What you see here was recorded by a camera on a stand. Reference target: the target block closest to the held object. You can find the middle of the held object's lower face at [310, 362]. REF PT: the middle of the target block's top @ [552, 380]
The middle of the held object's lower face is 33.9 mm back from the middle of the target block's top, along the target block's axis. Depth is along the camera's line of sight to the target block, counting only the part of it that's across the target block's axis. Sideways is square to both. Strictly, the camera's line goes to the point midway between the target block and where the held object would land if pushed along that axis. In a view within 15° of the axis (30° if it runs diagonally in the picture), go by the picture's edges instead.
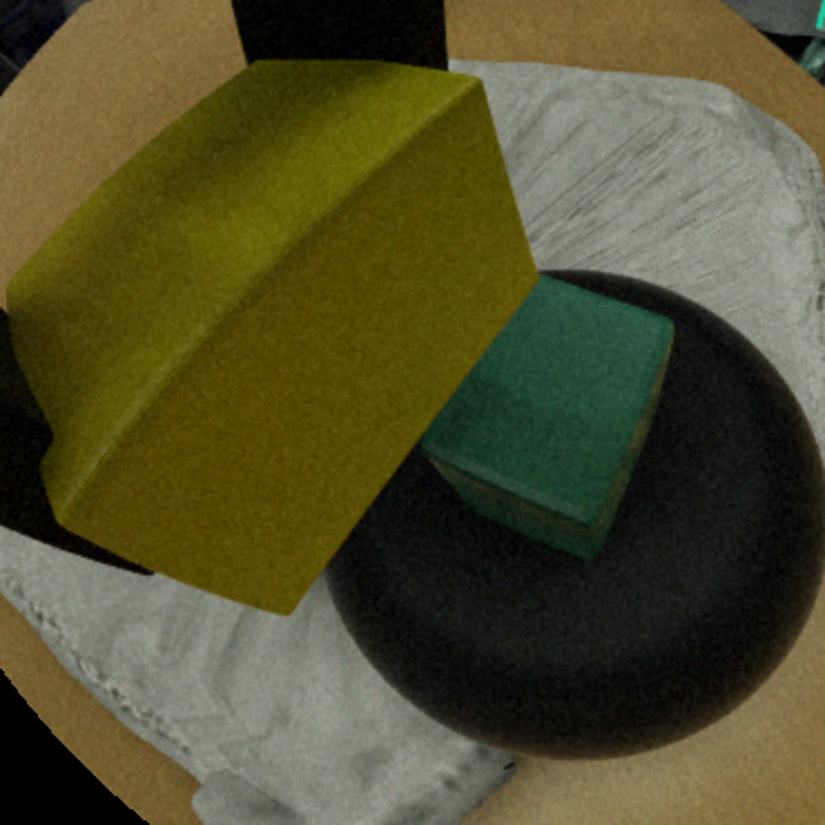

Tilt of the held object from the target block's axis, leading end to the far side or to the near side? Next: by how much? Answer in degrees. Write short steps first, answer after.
Leading end at [310, 362]
20 mm back along its center line: [181, 196]
If it were straight, that would be at [200, 203]
The difference has a component of 19.4 px to the far side
At about 9.4 px/mm, that's 19.4 / 9.4 = 2.1 mm
Its top leans asin(2.1 / 20) = 6° that way, so its leading end points to the near side
Answer: Near side, 6°

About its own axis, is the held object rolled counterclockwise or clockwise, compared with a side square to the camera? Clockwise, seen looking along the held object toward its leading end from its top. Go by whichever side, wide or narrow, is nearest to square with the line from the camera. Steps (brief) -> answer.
Across its leading end, its midline runs from [195, 505] to [428, 232]
Square to the camera, that would run from [187, 492] to [440, 238]
So it's rolled about 6° counterclockwise
Answer: Counterclockwise

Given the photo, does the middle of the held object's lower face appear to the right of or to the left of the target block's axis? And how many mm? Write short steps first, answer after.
Leading end at [310, 362], target block at [552, 380]
Gap along the axis ≈ 33.9 mm
Pushed straight on, it lands at [413, 476]
Its miss has a component of 168.0 px left
Scale that way ≈ 6.71 px/mm
Offset = 168.0 / 6.71 = 25.0 mm
Answer: Left, 25.0 mm

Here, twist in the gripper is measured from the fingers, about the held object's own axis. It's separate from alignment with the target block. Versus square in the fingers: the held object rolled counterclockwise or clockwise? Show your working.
Across its leading end, its midline runs from [195, 505] to [428, 232]
Square in the fingers, that would run from [209, 521] to [411, 227]
So it's rolled about 8° clockwise
Answer: Clockwise

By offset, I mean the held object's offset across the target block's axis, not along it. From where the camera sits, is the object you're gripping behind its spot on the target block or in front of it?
In front

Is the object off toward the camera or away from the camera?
toward the camera

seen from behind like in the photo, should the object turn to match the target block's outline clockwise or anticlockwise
anticlockwise

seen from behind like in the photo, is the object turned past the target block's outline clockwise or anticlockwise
clockwise
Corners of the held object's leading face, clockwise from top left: [347, 197], [543, 280], [290, 621], [140, 418]
